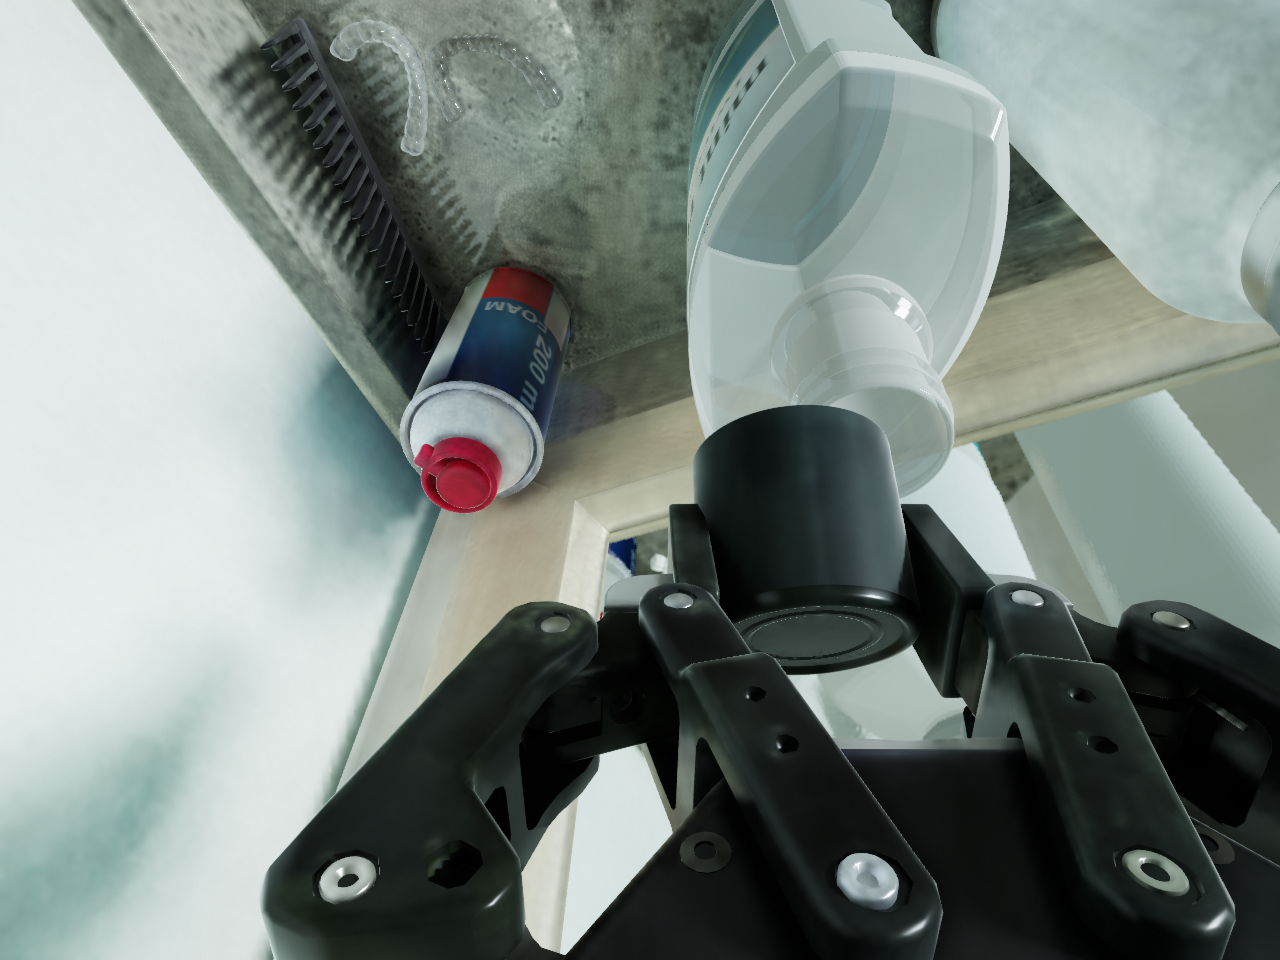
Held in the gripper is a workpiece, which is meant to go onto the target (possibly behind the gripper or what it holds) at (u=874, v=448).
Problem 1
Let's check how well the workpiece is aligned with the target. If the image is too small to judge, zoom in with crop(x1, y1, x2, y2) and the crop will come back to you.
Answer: crop(540, 220, 1030, 710)
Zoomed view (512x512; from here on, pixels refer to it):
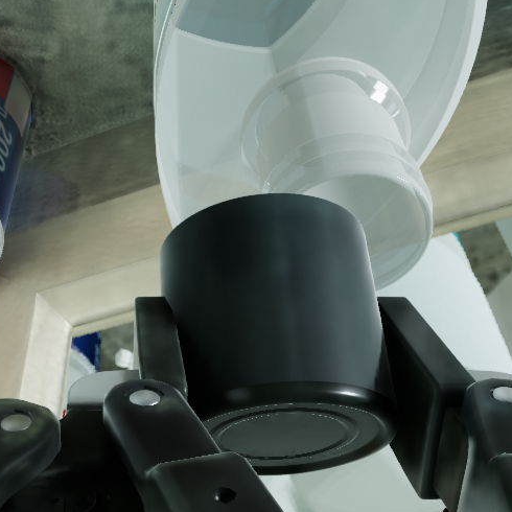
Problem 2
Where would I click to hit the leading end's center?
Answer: (260, 251)
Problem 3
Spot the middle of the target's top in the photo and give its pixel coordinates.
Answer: (349, 238)
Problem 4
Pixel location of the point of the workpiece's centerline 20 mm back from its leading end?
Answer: (270, 339)
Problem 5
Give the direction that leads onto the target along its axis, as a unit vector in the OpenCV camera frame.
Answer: [0.05, -0.64, 0.77]
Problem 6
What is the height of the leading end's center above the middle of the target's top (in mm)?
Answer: 8 mm
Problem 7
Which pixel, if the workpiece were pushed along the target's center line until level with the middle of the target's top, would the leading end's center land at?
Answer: (256, 228)
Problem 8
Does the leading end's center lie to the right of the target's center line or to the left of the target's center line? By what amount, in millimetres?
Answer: Left, 18 mm
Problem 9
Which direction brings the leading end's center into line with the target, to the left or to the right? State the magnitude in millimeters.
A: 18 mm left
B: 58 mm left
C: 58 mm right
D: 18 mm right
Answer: D
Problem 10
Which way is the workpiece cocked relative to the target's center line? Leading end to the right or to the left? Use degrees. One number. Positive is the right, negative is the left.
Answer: 3
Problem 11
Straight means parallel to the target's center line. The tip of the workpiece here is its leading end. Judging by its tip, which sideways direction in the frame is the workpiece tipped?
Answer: Right
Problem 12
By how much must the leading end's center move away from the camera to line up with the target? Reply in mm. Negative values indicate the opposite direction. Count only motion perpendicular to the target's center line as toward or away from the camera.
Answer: 8
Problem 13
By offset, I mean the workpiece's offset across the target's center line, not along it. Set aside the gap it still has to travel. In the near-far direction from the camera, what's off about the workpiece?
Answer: It's too near the camera.
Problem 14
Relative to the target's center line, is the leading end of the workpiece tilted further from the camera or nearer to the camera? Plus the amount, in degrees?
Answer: Nearer, 19°
